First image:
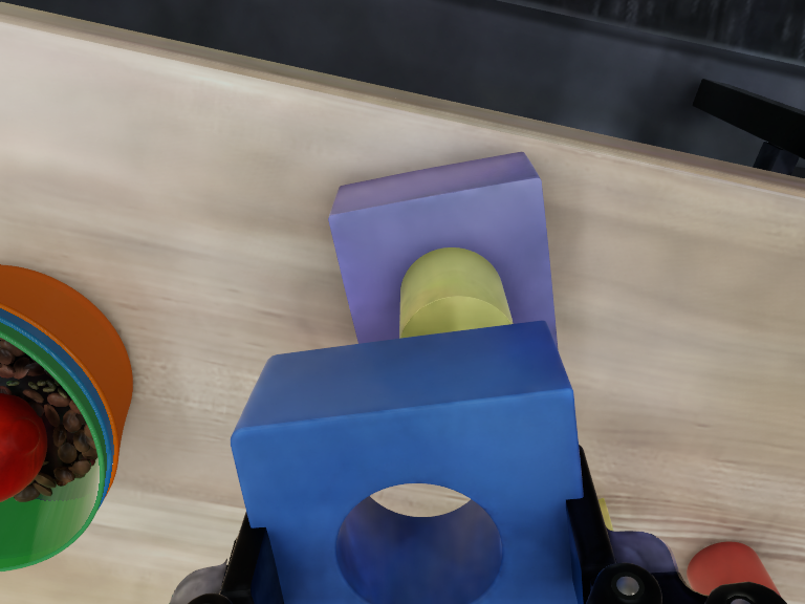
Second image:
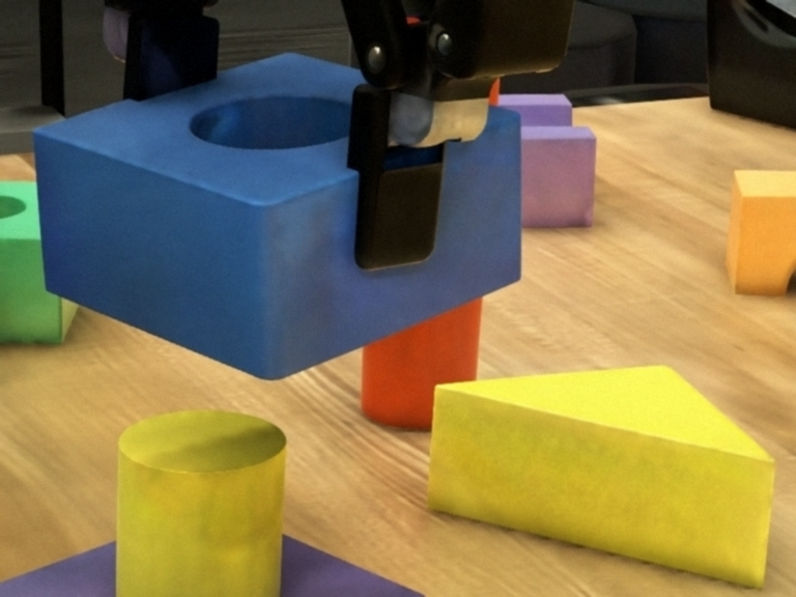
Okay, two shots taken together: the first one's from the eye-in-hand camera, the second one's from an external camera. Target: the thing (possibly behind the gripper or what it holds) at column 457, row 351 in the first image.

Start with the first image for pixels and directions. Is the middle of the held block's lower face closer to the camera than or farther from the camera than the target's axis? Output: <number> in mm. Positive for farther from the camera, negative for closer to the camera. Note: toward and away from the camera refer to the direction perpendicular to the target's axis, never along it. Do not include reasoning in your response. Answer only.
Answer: +13.1
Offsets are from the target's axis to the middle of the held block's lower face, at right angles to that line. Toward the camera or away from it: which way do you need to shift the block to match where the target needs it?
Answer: Toward
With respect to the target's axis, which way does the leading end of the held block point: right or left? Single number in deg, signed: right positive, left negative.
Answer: +1
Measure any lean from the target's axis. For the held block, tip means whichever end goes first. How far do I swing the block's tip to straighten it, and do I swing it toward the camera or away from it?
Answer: 5°, toward the camera
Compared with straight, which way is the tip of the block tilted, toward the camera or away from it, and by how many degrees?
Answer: Away from the camera, 5°
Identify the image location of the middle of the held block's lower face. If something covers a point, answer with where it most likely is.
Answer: (422, 460)
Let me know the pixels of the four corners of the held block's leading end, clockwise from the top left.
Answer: (261, 355), (546, 318), (569, 556), (317, 580)
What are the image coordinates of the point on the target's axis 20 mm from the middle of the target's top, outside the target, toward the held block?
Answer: (461, 384)
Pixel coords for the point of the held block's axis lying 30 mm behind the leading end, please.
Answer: (420, 531)
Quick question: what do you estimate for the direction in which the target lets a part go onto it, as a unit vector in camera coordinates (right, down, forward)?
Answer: [0.01, -0.43, 0.90]
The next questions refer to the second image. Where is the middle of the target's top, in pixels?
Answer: (204, 439)
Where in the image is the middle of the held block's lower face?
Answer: (285, 285)
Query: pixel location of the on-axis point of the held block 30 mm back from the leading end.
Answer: (279, 156)
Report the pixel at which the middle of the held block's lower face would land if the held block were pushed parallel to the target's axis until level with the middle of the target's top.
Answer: (284, 443)
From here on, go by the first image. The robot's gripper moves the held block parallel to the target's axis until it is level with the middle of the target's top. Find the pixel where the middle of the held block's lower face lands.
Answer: (421, 388)
